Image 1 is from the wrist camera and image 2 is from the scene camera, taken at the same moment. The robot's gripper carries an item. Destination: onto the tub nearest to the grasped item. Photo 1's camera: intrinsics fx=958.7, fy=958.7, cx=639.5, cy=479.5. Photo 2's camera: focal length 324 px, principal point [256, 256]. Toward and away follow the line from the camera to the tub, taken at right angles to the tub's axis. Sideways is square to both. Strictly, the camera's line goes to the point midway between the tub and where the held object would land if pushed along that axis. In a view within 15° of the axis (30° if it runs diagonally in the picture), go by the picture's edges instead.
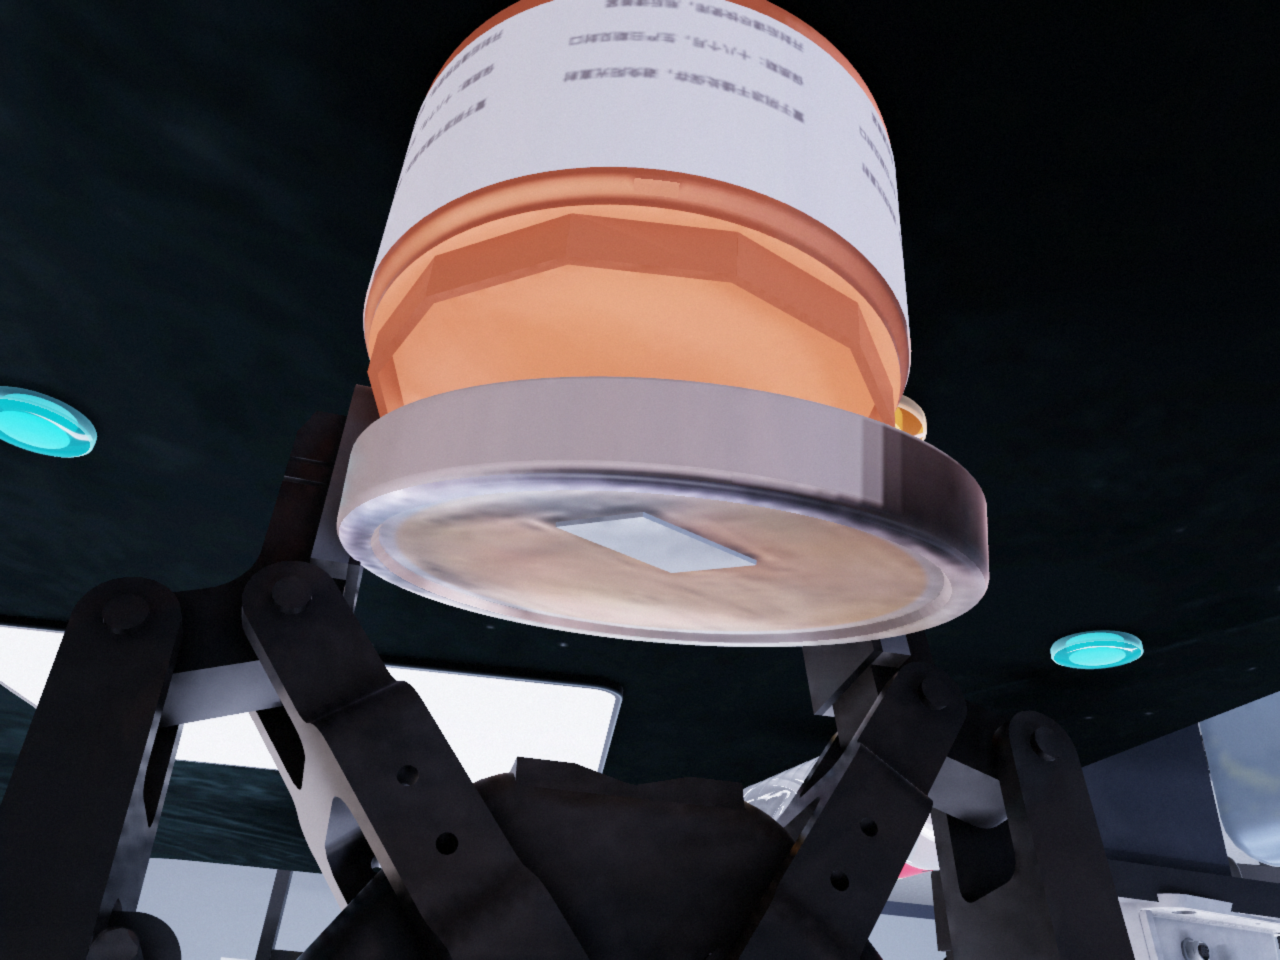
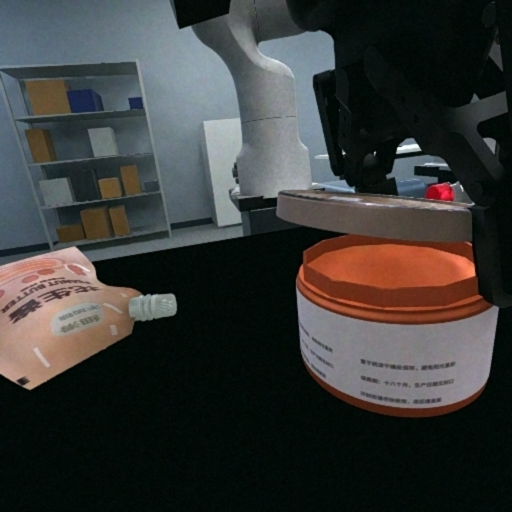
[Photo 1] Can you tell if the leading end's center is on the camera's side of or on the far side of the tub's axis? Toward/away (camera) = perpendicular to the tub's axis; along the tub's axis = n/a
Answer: camera's side
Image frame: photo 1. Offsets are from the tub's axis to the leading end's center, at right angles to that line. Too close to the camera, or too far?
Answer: Too close.
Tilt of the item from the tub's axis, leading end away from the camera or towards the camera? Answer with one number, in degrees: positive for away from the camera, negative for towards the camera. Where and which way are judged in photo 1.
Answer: -10
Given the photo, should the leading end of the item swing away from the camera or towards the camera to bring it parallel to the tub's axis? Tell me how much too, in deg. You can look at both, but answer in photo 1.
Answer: away, 10°
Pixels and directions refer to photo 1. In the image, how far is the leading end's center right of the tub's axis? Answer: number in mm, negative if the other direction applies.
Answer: +5.9
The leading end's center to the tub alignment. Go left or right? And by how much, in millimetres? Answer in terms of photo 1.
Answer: left, 5.9 mm
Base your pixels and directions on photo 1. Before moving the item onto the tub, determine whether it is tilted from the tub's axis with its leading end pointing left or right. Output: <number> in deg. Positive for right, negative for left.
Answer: +1
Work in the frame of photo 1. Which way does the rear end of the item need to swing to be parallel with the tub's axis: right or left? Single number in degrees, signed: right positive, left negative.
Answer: +1
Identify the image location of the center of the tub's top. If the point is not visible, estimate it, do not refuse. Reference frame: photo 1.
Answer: [629, 438]
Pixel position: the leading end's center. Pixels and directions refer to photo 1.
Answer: [663, 512]
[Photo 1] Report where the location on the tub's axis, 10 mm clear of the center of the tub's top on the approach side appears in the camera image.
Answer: [623, 495]
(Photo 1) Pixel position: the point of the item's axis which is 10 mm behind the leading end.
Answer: [657, 581]
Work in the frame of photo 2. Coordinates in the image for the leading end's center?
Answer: [371, 221]
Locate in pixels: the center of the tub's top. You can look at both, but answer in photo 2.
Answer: [387, 253]
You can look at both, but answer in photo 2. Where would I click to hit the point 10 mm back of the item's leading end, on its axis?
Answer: [374, 199]
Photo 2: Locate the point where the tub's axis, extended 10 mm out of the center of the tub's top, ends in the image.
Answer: [388, 232]
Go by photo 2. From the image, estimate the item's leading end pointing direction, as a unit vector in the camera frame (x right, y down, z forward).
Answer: [-0.07, 0.97, 0.25]
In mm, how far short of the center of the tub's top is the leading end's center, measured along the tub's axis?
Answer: 14.8 mm
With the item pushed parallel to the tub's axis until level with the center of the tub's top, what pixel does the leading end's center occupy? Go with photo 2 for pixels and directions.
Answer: [370, 252]
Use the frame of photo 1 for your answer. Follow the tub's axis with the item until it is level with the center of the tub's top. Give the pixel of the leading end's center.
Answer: [669, 425]
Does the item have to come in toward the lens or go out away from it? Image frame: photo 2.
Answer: in
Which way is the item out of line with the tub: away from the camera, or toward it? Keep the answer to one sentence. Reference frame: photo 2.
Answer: It is out of line away from the camera.
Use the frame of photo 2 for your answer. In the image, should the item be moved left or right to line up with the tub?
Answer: Right
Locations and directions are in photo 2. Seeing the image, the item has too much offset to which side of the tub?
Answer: The left
